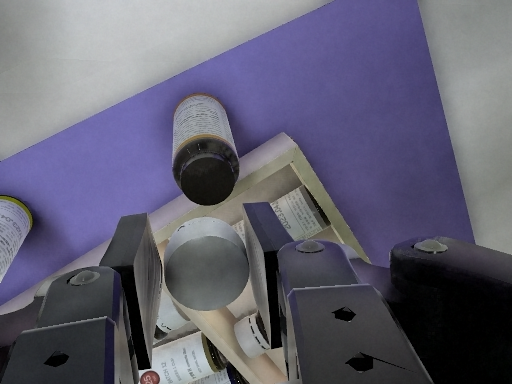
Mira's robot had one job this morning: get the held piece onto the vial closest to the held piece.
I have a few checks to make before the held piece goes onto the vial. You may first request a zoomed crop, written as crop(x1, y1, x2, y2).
crop(110, 140, 290, 320)
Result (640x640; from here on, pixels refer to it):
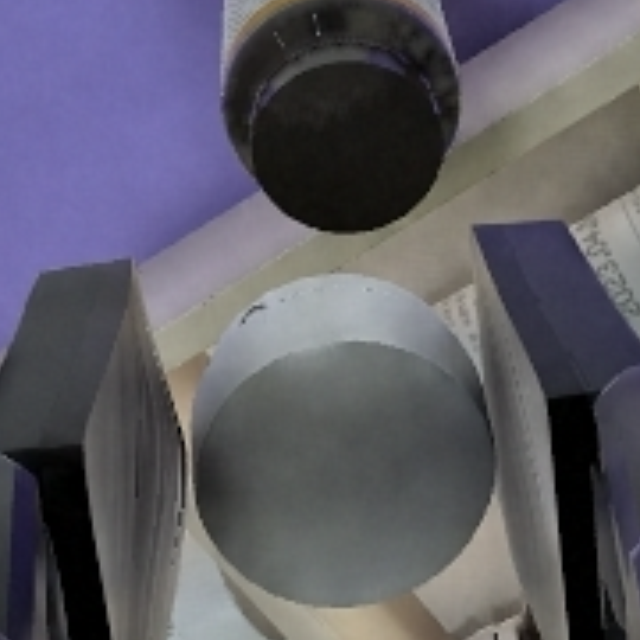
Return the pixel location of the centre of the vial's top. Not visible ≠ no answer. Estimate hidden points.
x=348, y=150
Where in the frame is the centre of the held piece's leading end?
x=336, y=397
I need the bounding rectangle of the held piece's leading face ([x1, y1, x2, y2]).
[201, 272, 468, 516]
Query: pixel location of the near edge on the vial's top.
x=340, y=60
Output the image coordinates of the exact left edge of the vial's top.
x=250, y=159
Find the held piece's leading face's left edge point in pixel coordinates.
x=201, y=413
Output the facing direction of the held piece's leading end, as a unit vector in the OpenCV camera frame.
[-0.15, -0.31, 0.94]
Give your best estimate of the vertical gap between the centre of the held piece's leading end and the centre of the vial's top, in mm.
36 mm
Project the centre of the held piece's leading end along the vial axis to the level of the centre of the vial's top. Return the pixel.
x=320, y=190
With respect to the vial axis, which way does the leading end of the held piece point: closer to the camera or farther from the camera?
Farther
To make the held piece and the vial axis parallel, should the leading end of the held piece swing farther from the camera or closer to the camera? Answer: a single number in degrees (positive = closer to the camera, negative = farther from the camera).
+8.3
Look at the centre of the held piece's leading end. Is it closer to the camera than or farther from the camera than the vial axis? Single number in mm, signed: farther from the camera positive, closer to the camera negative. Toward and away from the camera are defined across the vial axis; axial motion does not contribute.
+4
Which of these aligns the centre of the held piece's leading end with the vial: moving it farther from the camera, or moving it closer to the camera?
Closer
